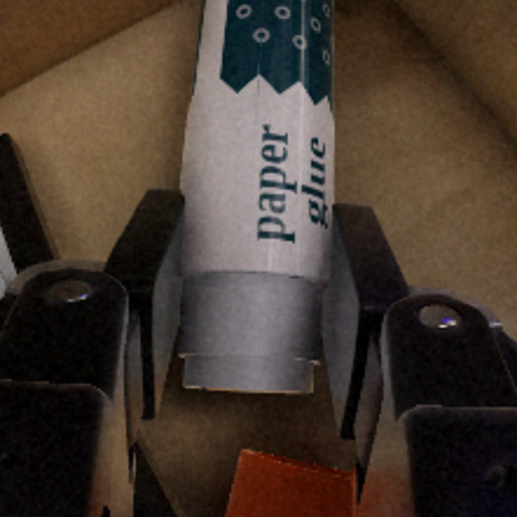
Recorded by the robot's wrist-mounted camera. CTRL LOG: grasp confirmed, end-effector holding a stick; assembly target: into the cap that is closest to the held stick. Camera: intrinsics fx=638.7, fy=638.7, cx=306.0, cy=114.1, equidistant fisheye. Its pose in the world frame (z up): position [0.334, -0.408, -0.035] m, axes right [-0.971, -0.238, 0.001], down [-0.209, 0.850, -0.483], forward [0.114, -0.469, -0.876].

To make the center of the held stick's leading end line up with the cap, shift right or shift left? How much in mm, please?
Right, 15.1 mm
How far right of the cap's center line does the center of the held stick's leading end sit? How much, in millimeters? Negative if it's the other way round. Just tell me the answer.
-15.1
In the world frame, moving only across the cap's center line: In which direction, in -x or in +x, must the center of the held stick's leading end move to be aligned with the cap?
-x
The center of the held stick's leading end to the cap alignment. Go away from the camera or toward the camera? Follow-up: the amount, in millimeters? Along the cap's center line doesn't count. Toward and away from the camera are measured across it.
Hard to tell from this view: somewhere between 12.0 mm toward and 8.0 mm away. A closer look or another angle would help.
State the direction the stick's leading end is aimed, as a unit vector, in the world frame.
[-0.22, 0.97, -0.05]
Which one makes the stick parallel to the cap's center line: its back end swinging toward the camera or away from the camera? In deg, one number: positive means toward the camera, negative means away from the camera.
-3
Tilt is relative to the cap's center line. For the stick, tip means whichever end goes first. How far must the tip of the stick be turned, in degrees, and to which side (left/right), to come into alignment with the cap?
13 degrees, left
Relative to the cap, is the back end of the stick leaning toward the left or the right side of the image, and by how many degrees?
Toward the left side, 13 degrees
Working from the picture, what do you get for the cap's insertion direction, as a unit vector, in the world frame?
[0.00, 1.00, 0.00]
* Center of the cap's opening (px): [325, 469]
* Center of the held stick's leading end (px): [248, 390]
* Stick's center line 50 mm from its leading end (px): [261, 109]
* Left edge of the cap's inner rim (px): [252, 452]
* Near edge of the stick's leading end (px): [243, 389]
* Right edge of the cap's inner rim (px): [397, 484]
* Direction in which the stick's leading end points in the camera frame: [-0.02, 0.90, -0.44]
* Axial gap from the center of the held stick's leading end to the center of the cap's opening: 9.7 mm
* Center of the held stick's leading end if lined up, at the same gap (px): [339, 413]
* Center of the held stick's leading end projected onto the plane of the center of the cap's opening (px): [232, 447]
